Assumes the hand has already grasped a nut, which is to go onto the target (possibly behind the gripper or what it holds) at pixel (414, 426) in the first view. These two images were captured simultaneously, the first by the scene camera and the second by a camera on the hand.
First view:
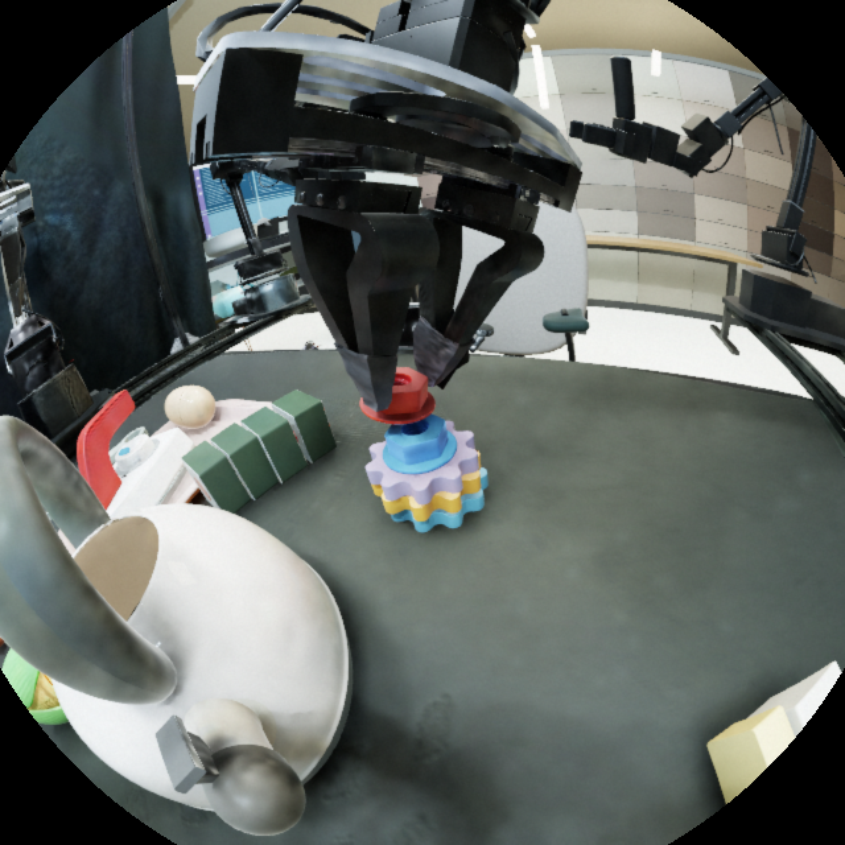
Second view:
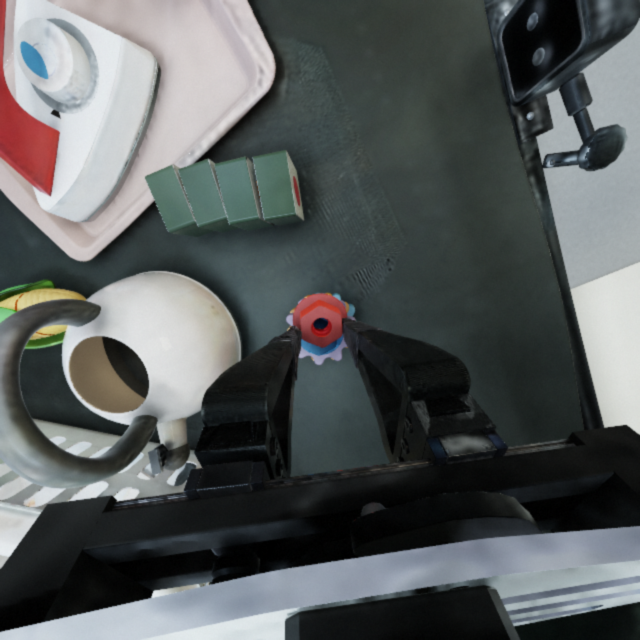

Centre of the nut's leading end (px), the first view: (397, 404)
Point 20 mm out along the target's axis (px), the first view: (406, 386)
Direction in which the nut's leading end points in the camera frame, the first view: [-0.05, 0.83, 0.56]
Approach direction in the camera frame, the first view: [0.16, 0.83, 0.54]
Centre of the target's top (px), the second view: (318, 337)
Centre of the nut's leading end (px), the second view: (320, 319)
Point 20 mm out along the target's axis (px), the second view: (315, 347)
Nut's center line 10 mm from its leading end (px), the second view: (321, 325)
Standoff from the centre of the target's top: 6 mm
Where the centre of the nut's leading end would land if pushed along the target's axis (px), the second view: (320, 317)
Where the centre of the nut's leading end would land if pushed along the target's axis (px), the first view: (400, 414)
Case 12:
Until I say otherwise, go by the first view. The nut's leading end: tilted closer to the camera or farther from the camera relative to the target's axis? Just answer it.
Farther
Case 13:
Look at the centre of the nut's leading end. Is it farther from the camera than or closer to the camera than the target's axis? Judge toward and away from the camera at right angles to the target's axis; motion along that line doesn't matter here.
Farther
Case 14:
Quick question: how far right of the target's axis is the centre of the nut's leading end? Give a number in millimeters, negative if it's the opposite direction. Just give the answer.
-5
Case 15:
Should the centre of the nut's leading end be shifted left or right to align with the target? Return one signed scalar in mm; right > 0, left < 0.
5
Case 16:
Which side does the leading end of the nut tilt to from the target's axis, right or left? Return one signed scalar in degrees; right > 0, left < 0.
-12
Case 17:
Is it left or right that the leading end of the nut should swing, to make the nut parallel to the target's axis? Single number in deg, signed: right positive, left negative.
12
